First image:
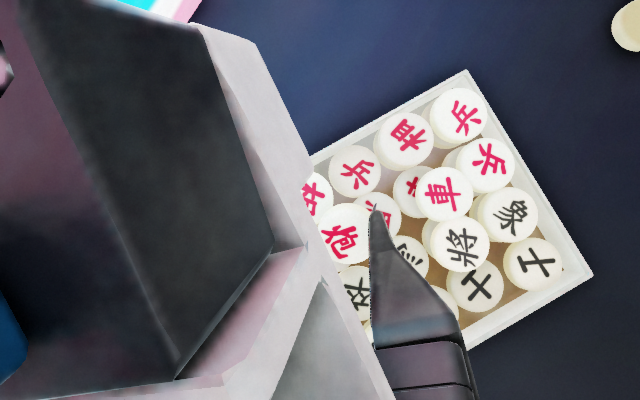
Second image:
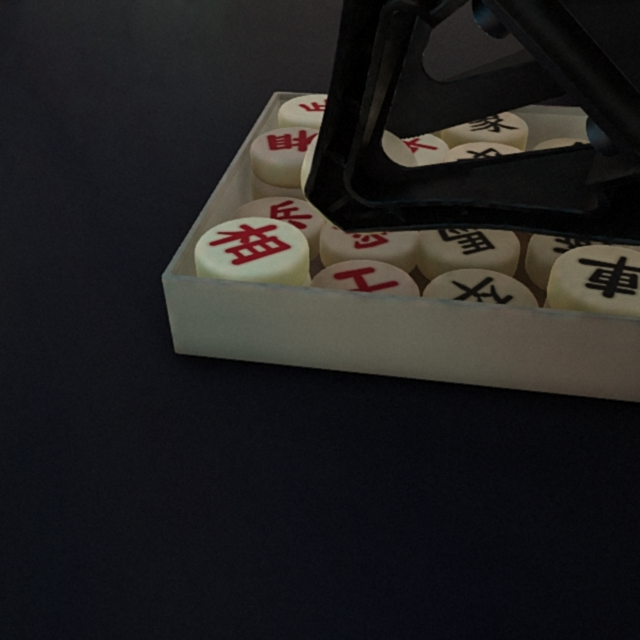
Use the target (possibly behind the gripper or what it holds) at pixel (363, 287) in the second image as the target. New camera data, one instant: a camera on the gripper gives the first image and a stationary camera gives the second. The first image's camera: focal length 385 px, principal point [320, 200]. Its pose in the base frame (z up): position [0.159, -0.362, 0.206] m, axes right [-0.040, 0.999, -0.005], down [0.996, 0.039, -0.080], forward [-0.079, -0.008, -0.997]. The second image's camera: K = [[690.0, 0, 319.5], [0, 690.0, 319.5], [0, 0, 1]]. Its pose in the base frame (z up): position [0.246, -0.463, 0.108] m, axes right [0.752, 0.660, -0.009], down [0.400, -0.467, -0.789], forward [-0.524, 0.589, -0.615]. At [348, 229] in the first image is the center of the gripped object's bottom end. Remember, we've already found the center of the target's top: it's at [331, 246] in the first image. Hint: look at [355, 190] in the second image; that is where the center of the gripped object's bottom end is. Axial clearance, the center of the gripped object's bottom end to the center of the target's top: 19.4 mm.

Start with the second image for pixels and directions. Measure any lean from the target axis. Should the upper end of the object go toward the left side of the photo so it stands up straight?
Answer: Yes
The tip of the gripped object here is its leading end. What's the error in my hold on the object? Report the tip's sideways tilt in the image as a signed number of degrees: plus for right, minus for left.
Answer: -14°
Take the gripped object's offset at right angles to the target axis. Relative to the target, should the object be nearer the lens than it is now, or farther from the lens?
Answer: Nearer
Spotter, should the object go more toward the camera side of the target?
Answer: Yes
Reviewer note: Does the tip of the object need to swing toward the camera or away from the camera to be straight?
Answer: The tip needs to swing 23° toward the camera.
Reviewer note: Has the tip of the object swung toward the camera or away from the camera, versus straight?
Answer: The tip has swung 23° away from the camera.
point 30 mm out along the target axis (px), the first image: [333, 249]
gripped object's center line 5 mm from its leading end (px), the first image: [347, 234]
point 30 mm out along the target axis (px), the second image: [367, 168]
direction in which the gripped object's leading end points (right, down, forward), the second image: [-0.22, 0.46, 0.86]
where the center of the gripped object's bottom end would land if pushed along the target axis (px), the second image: [353, 261]
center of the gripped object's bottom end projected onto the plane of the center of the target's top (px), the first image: [346, 229]
